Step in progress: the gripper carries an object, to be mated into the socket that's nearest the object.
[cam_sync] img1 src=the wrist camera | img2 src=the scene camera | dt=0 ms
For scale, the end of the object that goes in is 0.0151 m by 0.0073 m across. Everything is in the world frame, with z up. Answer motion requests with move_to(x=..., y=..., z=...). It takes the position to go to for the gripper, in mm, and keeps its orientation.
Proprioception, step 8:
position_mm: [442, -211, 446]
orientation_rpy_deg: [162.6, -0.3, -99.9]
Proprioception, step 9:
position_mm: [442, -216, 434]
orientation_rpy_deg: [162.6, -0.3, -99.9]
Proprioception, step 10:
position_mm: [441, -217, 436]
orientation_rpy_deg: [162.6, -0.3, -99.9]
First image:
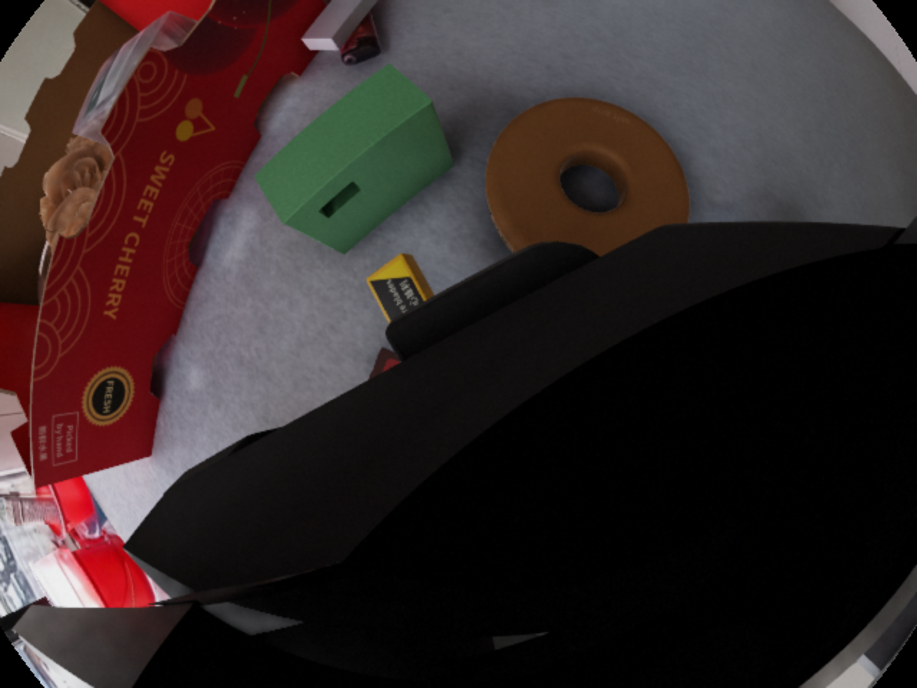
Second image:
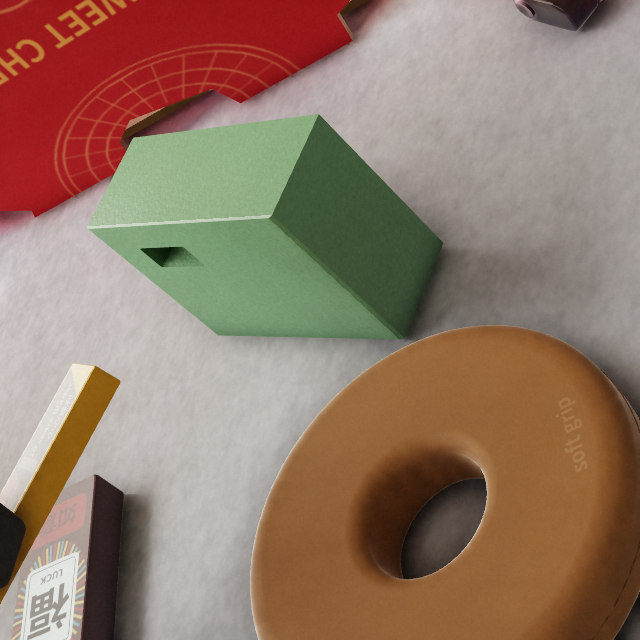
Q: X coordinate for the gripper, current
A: 441 mm
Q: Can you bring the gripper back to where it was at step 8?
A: move_to(x=442, y=-211, z=446)
